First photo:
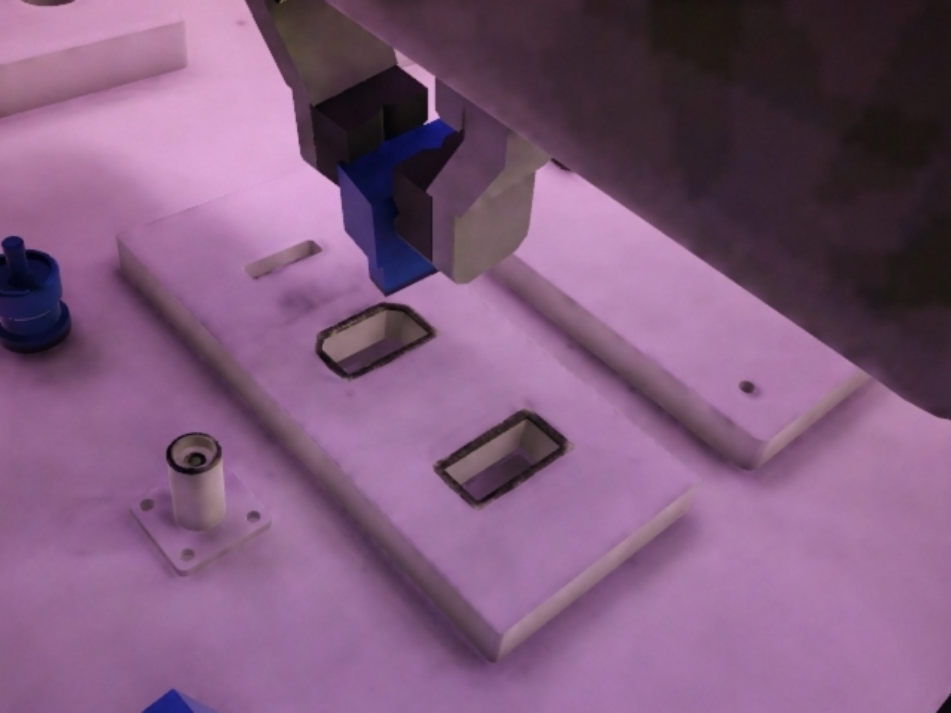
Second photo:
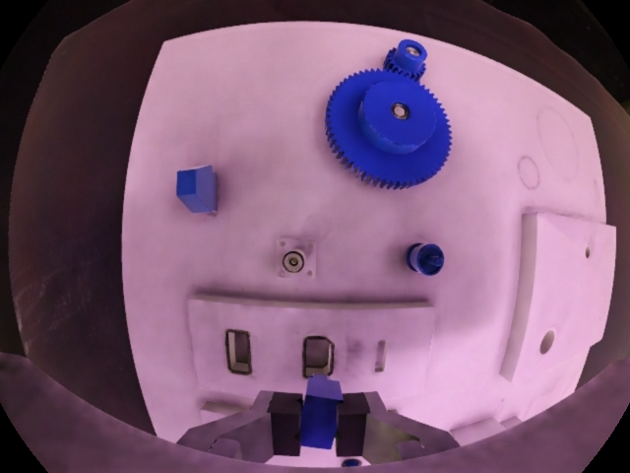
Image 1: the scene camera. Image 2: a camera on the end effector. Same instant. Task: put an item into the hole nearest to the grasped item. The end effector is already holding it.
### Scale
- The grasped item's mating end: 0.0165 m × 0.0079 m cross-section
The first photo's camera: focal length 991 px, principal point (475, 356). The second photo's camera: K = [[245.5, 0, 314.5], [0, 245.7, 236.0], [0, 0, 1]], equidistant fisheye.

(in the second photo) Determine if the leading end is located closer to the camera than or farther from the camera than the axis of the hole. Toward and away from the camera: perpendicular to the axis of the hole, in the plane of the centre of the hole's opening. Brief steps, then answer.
The second photo: leading end at (319, 391), hole at (318, 359)
The first photo: leading end at (412, 266), hole at (373, 337)
Let g be the gap along the axis, d the offset away from the second photo's camera, and s the offset to the right in the second photo
s ≈ -0.2 mm
In the second photo it looks 14.0 mm out along the axis: 0.48 g + 0.88 d = 14.0
In the first photo it looks 13.7 mm out along the axis: 0.73 g + 0.49 d + 0.48 s = 13.7
Solving: g = 13.0 mm, d = 8.8 mm
Answer: farther
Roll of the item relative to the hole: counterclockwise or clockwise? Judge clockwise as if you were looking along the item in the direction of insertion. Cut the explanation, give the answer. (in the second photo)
clockwise
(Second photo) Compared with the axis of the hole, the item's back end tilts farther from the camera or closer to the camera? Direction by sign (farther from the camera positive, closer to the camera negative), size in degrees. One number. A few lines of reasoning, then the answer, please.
Leading end at (319, 391)
20 mm back along its center line: (318, 414)
If it were straight, that would be at (320, 422)
The difference has a component of 7.1 px closer to the camera
At about 1.97 px/mm, that's 7.1 / 1.97 = 3.6 mm
Its back end leans asin(3.6 / 20) = 10° that way, so its leading end points farther from the camera
Answer: -10
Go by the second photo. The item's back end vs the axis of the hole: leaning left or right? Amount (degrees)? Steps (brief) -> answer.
Leading end at (319, 391)
20 mm back along its center line: (318, 414)
If it were straight, that would be at (320, 422)
The difference has a component of 1.2 px left
At about 2.94 px/mm, that's 1.2 / 2.94 = 0.4 mm
Its back end leans asin(0.4 / 20) = 1° that way, so its leading end points right
Answer: left, 1°
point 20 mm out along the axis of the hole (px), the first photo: (379, 255)
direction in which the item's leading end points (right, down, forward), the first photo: [-0.02, 0.61, 0.79]
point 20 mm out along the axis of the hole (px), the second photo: (319, 383)
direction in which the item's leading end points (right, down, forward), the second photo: [0.02, 0.18, 0.98]
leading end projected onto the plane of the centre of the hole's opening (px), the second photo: (318, 374)
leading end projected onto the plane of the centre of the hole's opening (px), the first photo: (406, 318)
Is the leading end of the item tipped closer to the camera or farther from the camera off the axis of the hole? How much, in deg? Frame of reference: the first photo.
farther, 8°
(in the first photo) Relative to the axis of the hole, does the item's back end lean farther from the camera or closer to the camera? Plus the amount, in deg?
closer, 8°
